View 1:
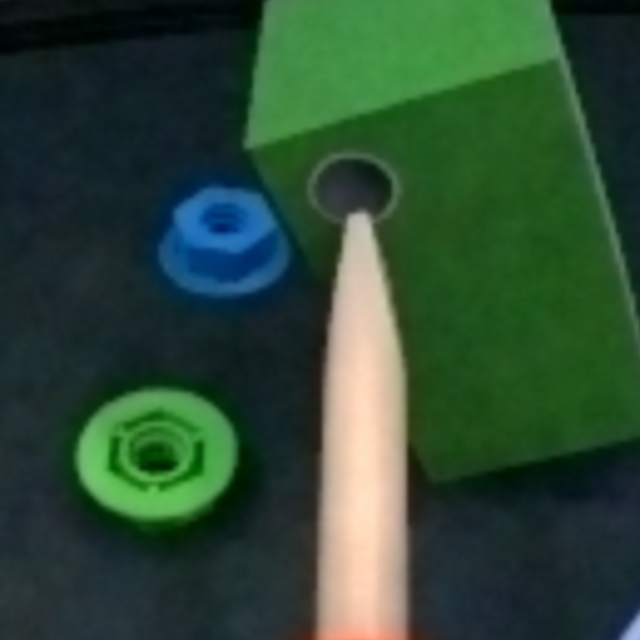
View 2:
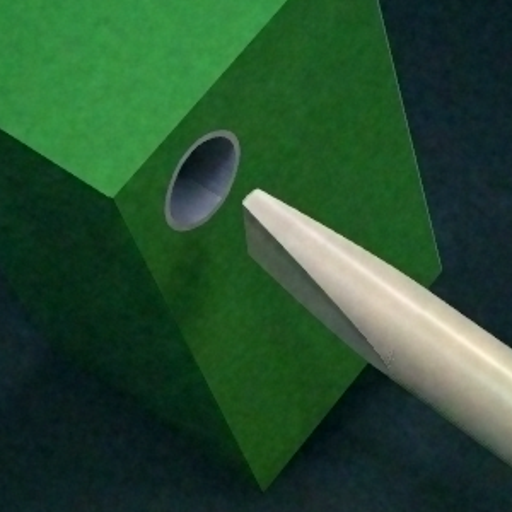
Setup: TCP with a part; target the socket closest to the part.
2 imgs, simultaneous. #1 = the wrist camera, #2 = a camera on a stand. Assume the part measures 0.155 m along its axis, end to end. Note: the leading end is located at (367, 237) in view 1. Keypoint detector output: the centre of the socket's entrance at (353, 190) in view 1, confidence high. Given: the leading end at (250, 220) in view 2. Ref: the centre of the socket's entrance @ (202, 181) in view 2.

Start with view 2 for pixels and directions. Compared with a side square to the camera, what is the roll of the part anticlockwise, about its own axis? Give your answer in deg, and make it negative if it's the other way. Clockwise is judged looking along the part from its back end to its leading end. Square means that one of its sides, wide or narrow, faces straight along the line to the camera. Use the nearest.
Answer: -24
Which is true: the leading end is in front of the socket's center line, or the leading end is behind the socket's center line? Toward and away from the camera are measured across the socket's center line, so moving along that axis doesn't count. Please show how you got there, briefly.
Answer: View 2: leading end at (250, 220), socket at (202, 181)
View 1: leading end at (367, 237), socket at (353, 190)
Let g be the gap along the axis, d the offset away from view 2's camera, and s the offset downward in view 2
s ≈ 1.2 mm
In view 2 it looks 8.3 mm out along the axis: 0.87 g + 0.49 d = 8.3
In view 1 it looks 2.3 mm across the axis (right is positive): 0.65 d - 0.76 s = 2.3
Solving: g = 6.8 mm, d = 4.9 mm
Final answer: Behind
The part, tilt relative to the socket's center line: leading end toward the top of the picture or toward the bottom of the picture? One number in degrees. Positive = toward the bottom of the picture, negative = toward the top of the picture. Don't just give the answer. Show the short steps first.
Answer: Leading end at (250, 220)
30 mm back along its center line: (421, 342)
If it were straight, that would be at (425, 327)
The difference has a component of 16.0 px toward the bottom of the picture
At about 7.69 px/mm, that's 16.0 / 7.69 = 2.1 mm
Its back end leans asin(2.1 / 30) = 4° that way, so its leading end points toward the top of the picture
Final answer: -4
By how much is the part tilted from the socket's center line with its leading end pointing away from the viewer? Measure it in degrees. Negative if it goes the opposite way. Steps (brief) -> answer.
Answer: Leading end at (250, 220)
30 mm back along its center line: (421, 342)
If it were straight, that would be at (425, 327)
The difference has a component of 5.3 px away from the viewer
At about 2.78 px/mm, that's 5.3 / 2.78 = 1.9 mm
Its back end leans asin(1.9 / 30) = 4° that way, so its leading end points toward the viewer
Final answer: -4
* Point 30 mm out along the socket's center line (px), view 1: (352, 316)
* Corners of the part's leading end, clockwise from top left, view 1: (347, 212), (368, 208), (386, 261), (366, 264)
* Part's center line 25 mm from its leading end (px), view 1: (365, 356)
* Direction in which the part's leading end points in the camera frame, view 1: [0.01, -0.83, 0.55]
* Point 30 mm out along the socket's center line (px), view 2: (376, 286)
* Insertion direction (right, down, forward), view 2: [-0.75, -0.47, 0.47]
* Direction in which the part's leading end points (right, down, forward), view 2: [-0.74, -0.54, 0.41]
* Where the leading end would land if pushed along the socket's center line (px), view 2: (213, 197)
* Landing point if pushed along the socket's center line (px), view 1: (367, 211)
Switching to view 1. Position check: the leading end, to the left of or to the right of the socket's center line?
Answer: Right
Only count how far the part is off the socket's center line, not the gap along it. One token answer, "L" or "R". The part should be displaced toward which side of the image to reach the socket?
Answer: L
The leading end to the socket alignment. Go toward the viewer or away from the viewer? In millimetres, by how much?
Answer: 4.6 mm toward
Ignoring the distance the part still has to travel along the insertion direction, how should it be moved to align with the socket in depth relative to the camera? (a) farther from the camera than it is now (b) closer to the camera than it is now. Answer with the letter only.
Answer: b
